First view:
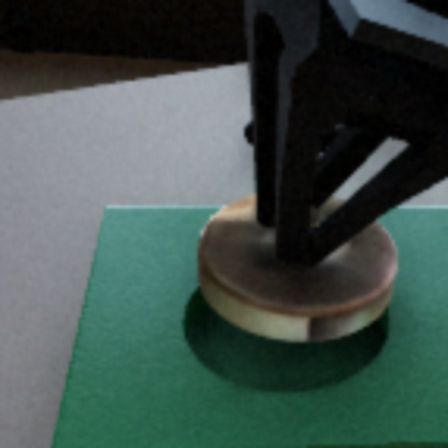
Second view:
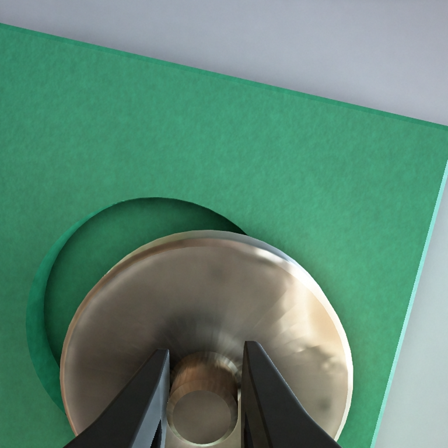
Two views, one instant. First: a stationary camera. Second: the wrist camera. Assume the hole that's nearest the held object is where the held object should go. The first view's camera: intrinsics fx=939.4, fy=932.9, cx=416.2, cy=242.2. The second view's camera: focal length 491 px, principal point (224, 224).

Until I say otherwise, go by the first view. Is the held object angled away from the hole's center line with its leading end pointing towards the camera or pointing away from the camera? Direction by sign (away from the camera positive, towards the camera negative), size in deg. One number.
0
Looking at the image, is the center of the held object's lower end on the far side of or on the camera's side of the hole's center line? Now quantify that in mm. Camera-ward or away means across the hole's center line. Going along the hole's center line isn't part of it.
far side, 15.5 mm
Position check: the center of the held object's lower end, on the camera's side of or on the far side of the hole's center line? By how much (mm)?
far side, 15.5 mm
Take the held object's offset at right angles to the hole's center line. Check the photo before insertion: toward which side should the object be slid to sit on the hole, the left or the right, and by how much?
The left, 3.0 mm
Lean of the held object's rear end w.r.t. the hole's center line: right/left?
right
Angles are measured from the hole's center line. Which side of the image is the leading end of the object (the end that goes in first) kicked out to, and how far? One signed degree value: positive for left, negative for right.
4°
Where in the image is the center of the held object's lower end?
(297, 276)
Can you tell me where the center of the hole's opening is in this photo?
(287, 316)
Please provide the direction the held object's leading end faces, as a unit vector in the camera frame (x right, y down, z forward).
[-0.15, 0.78, 0.61]
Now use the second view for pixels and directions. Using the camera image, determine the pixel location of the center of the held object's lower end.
(208, 359)
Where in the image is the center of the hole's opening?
(156, 327)
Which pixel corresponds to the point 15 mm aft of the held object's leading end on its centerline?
(205, 387)
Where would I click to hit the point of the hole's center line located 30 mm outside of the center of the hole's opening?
(135, 372)
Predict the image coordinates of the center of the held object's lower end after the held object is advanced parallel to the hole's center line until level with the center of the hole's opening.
(209, 352)
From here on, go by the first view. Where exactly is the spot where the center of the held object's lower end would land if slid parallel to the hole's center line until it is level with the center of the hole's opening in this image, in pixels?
(296, 287)
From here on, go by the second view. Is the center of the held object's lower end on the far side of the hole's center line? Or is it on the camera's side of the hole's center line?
far side
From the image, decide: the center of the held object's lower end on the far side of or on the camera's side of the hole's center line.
far side
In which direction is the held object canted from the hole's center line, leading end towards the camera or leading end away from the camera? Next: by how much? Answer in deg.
towards, 4°
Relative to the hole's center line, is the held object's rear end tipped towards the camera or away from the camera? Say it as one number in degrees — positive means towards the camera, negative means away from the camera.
-4
